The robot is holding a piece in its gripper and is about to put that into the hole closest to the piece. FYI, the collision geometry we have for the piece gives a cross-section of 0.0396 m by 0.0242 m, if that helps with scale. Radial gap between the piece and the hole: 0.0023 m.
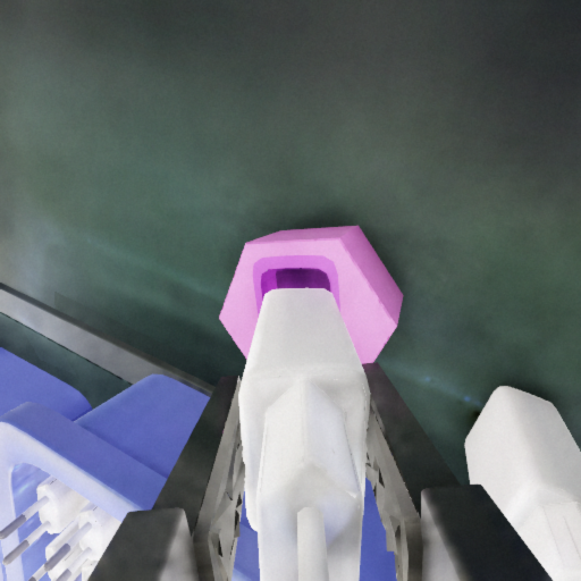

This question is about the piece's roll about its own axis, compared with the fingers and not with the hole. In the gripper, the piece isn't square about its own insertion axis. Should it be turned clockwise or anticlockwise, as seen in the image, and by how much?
anticlockwise, 5°
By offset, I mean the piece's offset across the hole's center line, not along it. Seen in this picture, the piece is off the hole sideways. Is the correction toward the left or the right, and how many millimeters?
Toward the left, 6.1 mm
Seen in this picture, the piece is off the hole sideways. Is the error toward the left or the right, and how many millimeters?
Toward the right, 6.1 mm
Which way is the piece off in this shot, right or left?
It's off to the right.
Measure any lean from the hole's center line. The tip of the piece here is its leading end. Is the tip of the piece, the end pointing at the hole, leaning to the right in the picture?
No
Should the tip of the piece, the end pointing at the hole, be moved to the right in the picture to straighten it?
Yes
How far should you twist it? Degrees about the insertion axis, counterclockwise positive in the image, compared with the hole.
+5
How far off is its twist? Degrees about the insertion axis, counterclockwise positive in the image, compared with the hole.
-5
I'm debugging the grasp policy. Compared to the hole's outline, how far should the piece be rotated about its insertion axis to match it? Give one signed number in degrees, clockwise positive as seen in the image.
-5°
